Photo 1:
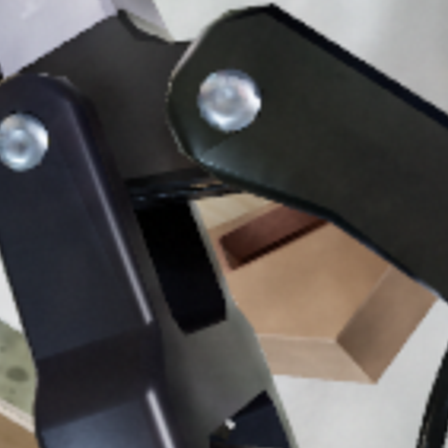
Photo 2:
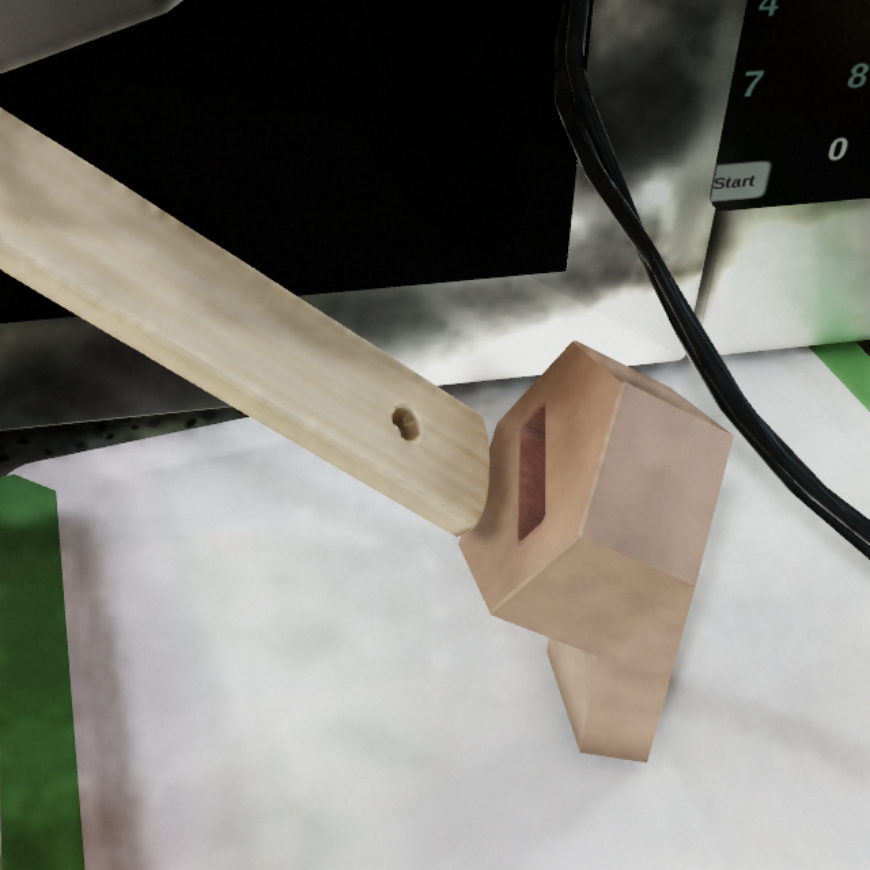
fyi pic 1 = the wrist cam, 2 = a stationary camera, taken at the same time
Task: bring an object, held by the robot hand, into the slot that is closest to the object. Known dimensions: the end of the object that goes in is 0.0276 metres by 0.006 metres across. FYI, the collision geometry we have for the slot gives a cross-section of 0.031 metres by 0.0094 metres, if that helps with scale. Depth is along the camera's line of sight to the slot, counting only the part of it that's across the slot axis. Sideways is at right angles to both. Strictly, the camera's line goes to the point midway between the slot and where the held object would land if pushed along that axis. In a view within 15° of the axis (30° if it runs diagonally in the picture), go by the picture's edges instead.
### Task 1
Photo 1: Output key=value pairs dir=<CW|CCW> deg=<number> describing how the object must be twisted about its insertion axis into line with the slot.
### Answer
dir=CCW deg=5
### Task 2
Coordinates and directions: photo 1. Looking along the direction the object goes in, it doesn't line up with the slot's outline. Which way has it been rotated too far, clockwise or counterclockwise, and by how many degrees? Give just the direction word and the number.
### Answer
clockwise 5
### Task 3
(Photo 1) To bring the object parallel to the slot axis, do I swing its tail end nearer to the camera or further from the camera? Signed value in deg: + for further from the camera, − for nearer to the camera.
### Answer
+12
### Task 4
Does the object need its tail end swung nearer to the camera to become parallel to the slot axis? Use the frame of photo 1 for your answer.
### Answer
no
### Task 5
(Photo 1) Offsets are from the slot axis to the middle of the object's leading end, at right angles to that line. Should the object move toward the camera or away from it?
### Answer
toward
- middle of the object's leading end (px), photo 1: [244, 201]
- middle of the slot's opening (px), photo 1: [284, 224]
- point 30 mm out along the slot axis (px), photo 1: [230, 160]
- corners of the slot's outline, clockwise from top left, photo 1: [217, 238], [339, 176], [356, 209], [230, 272]
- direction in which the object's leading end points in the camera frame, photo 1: [0.51, 0.34, 0.79]
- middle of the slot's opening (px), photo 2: [532, 471]
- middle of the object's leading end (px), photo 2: [481, 481]
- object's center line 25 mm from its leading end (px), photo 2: [385, 422]
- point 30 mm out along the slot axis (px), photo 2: [401, 412]
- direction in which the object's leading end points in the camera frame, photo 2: [0.73, 0.46, 0.50]
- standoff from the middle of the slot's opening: 9.4 mm
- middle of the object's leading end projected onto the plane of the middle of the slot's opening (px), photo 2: [521, 499]
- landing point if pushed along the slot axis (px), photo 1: [260, 220]
